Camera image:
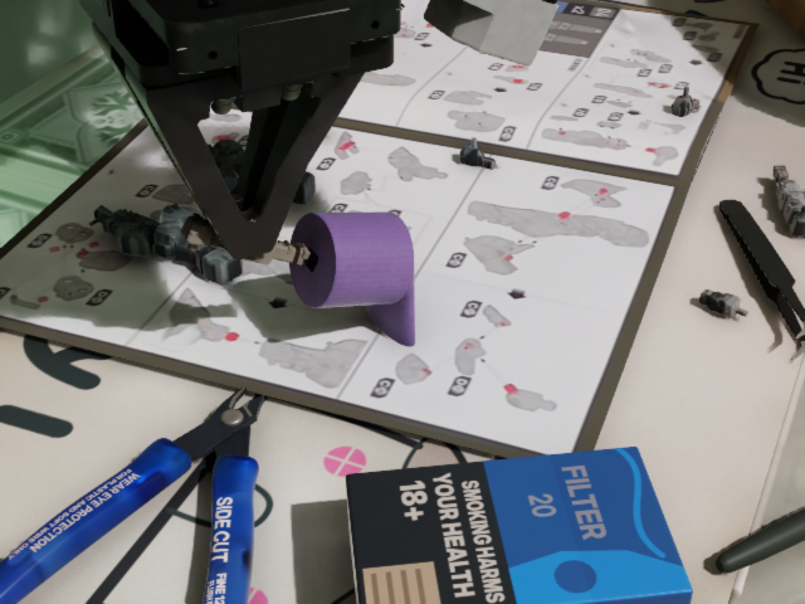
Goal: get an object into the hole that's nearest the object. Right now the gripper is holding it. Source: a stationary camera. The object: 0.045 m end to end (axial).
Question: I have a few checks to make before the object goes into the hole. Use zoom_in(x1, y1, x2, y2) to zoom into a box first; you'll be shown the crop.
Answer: zoom_in(240, 190, 370, 320)
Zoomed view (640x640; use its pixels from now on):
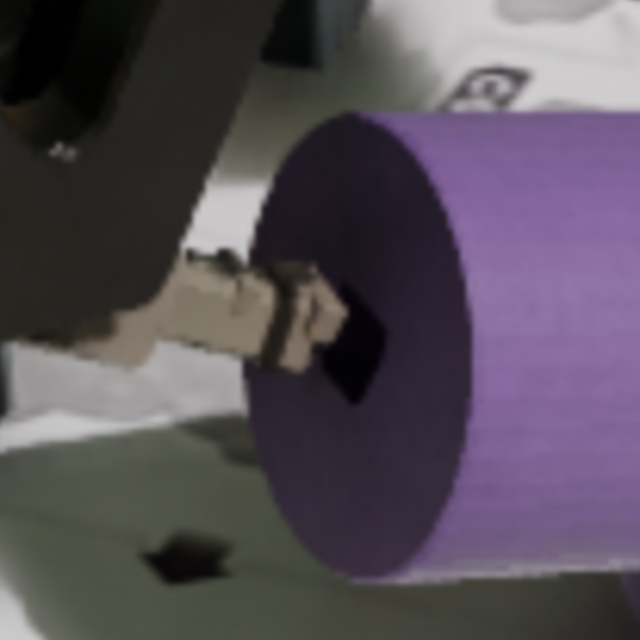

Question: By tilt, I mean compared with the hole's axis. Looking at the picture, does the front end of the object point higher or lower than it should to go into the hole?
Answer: lower

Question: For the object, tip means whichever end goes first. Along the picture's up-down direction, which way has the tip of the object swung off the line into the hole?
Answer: Downward

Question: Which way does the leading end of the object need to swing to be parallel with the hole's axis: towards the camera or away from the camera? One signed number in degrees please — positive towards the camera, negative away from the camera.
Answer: 4

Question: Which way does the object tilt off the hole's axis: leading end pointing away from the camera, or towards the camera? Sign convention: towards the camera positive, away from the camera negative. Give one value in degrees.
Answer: -4

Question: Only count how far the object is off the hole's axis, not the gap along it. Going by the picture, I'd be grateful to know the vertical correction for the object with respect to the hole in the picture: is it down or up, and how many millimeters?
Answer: Down, 1.6 mm

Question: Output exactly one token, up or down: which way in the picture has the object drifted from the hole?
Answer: up

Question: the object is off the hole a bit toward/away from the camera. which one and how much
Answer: away, 1.9 mm

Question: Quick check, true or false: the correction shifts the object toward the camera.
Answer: True

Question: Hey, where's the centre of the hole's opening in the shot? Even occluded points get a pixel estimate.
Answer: x=353, y=348

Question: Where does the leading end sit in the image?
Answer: x=312, y=326

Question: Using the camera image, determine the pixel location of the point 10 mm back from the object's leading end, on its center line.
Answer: x=190, y=297

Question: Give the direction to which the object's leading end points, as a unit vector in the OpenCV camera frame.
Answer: [0.78, 0.18, 0.60]

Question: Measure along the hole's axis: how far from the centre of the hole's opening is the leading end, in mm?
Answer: 2.1 mm

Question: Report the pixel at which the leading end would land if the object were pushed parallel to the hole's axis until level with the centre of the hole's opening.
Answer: x=338, y=325
